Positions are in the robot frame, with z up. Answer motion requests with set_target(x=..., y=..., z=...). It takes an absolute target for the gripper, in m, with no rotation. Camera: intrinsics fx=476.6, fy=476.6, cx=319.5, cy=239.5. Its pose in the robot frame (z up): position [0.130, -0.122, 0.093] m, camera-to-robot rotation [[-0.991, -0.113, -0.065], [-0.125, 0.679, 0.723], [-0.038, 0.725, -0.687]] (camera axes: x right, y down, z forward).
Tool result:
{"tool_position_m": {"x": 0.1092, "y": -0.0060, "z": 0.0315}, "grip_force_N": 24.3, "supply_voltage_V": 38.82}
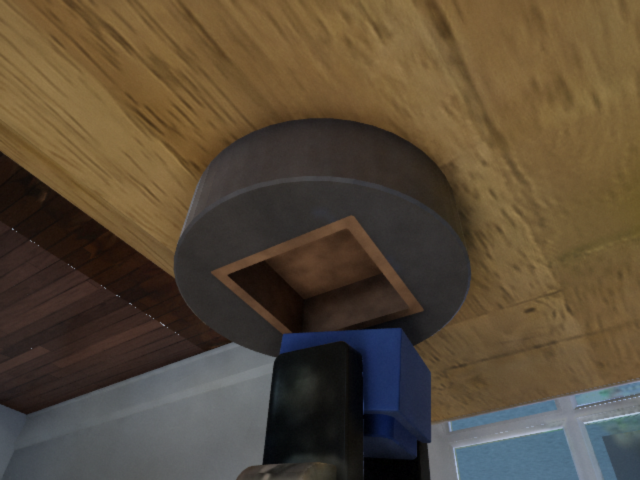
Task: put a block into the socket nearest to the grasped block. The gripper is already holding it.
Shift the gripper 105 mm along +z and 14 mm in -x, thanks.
set_target(x=0.0952, y=-0.0060, z=0.1365)
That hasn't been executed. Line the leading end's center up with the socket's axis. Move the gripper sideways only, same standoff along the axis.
set_target(x=0.1225, y=-0.0249, z=0.0315)
